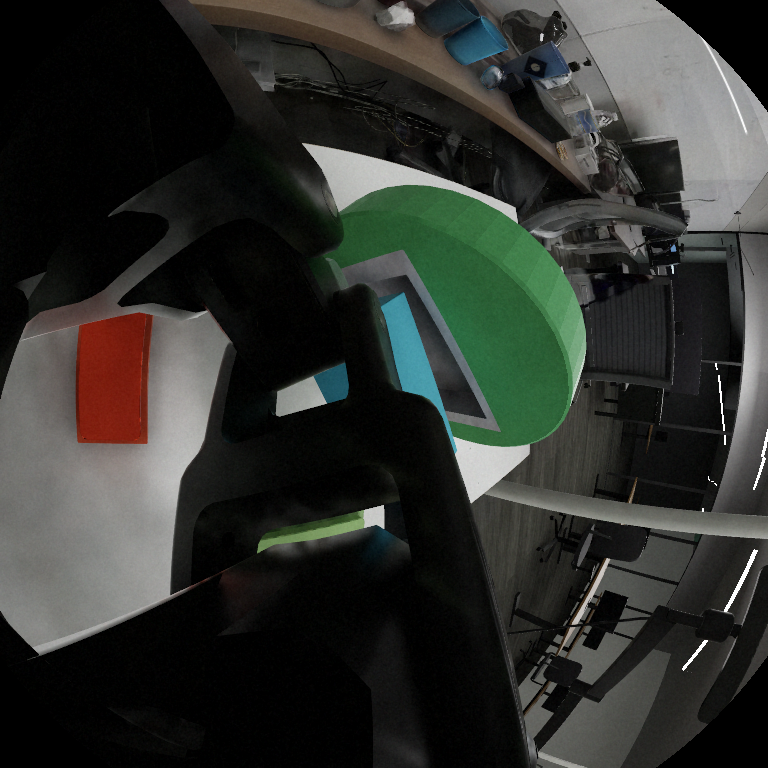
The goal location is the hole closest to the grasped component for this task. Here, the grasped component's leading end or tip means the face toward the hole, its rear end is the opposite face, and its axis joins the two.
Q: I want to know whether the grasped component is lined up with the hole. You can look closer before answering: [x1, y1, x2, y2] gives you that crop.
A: [260, 210, 560, 510]
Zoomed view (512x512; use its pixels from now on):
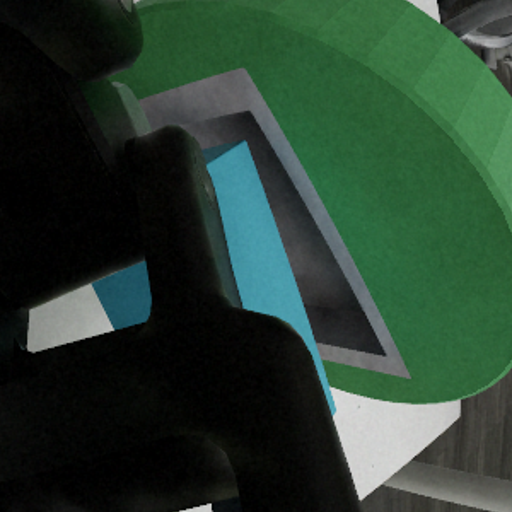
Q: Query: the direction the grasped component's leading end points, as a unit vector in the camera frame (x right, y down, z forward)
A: [0.55, -0.53, 0.64]
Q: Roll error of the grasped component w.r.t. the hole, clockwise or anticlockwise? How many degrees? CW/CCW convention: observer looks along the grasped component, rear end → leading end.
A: clockwise, 1°
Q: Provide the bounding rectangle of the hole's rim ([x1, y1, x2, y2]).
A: [133, 110, 387, 356]
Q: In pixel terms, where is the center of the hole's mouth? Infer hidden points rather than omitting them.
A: x=266, y=249
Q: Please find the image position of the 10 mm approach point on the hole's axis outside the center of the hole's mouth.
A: x=242, y=281
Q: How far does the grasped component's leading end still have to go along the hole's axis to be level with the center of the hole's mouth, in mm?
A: 13.0 mm
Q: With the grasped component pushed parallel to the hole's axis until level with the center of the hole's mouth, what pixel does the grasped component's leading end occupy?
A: x=267, y=249
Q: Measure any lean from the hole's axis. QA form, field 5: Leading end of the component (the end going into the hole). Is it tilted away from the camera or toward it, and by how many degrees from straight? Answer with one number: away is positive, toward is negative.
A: 18°
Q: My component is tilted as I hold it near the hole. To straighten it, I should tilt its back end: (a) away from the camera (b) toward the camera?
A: a
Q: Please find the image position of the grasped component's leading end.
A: x=236, y=291
